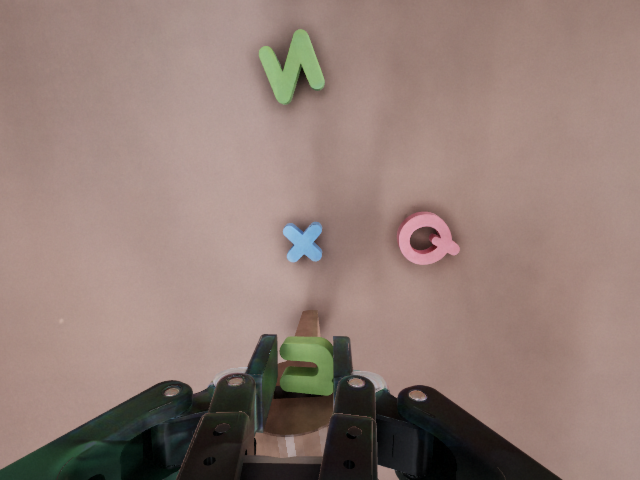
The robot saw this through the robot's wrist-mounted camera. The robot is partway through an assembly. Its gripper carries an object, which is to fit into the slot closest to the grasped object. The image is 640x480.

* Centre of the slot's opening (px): (296, 391)
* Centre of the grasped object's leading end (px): (309, 390)
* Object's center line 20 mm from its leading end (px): (307, 347)
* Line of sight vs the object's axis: 61°
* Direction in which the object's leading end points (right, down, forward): [0.04, 0.99, 0.12]
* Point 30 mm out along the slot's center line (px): (288, 334)
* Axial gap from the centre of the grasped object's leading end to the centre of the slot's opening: 5.7 mm
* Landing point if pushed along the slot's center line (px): (311, 400)
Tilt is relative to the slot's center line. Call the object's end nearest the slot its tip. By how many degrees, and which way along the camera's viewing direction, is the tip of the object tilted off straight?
8° toward the camera
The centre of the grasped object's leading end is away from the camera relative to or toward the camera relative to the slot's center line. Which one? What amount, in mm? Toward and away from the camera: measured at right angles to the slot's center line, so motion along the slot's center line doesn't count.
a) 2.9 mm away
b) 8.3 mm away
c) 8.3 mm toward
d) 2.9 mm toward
c
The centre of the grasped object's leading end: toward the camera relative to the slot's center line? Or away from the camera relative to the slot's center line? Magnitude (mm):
Toward, 8.3 mm
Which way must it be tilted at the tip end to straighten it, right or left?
right
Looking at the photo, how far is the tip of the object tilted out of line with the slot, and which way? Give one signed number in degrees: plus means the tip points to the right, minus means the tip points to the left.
-5°
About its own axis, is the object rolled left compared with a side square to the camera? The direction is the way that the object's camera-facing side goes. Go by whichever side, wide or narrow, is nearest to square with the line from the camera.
Yes
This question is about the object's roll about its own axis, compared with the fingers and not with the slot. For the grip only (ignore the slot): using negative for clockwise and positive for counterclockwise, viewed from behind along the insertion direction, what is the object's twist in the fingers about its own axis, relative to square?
-7°
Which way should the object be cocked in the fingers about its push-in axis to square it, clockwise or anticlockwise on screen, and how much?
anticlockwise, 7°
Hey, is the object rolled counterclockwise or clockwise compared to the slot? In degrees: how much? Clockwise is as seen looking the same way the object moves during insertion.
Clockwise, 5°
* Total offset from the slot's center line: 10.3 mm
